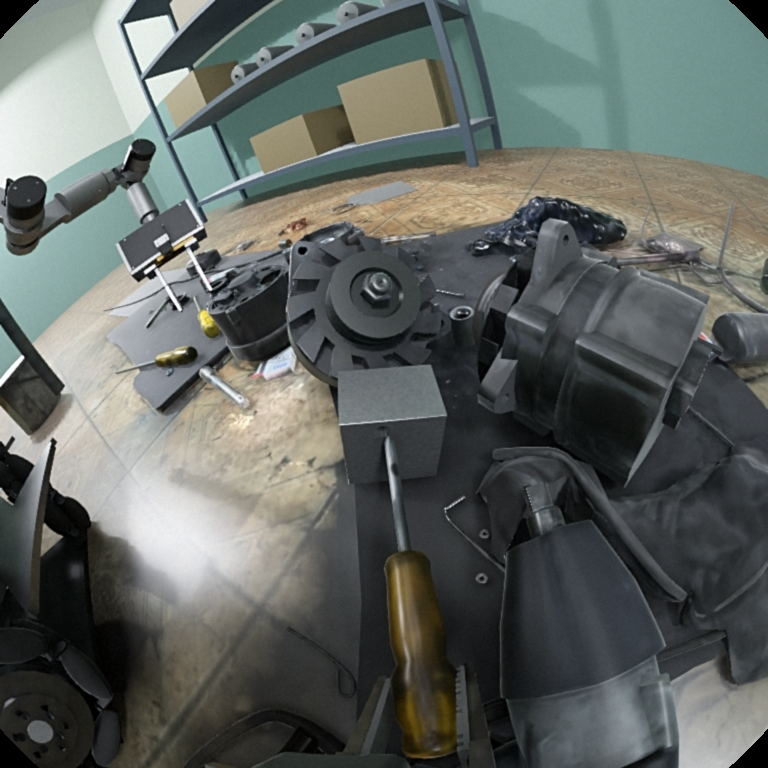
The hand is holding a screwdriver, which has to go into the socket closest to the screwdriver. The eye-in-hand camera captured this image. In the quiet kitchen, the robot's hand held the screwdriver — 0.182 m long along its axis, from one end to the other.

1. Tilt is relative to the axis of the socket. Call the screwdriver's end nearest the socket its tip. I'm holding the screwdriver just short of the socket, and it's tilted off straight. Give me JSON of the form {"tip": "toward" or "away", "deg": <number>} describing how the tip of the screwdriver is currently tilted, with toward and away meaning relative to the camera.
{"tip": "away", "deg": 5}
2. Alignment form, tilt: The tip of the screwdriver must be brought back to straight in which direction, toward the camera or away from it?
The tip must be brought back 5° toward the camera.
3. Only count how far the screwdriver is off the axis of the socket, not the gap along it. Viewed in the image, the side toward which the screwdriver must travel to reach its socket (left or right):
Left
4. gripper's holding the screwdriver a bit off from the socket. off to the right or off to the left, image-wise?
to the right
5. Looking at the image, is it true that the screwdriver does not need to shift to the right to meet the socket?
Yes
